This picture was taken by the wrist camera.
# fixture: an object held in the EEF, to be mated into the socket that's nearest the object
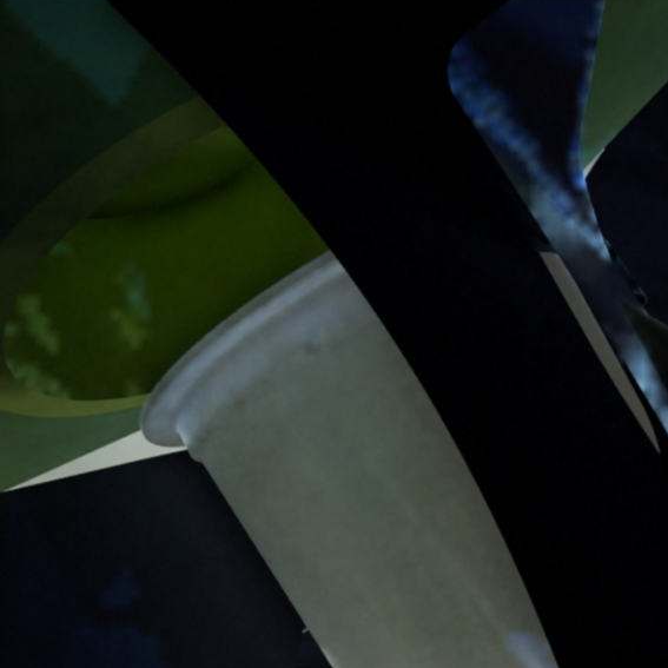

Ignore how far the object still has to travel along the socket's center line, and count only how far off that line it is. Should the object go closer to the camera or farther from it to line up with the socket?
Closer

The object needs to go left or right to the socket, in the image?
Left

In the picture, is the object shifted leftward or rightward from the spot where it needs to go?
It's shifted rightward.

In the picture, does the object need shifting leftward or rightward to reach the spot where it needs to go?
It needs shifting leftward.
